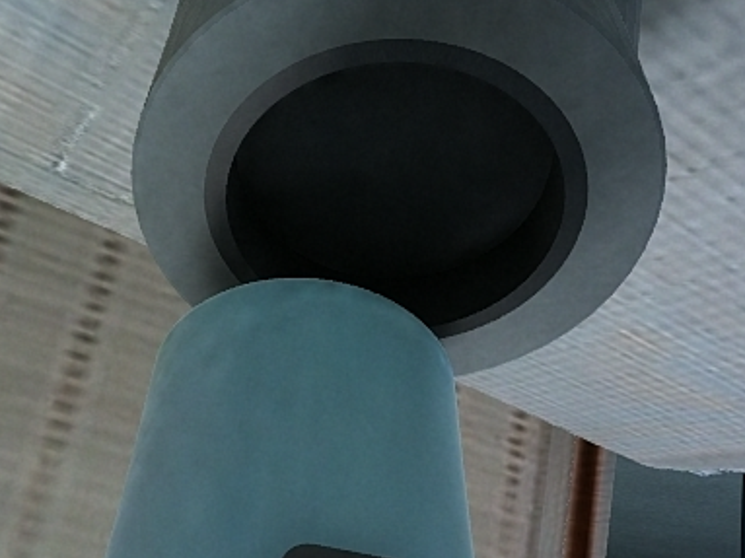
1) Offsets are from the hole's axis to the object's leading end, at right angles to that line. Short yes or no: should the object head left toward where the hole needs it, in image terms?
No

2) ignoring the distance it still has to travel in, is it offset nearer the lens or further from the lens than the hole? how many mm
further from the lens, 33.1 mm

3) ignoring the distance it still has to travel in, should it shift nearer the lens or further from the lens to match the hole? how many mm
nearer the lens, 33.1 mm

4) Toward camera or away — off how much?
33.1 mm away from the camera.
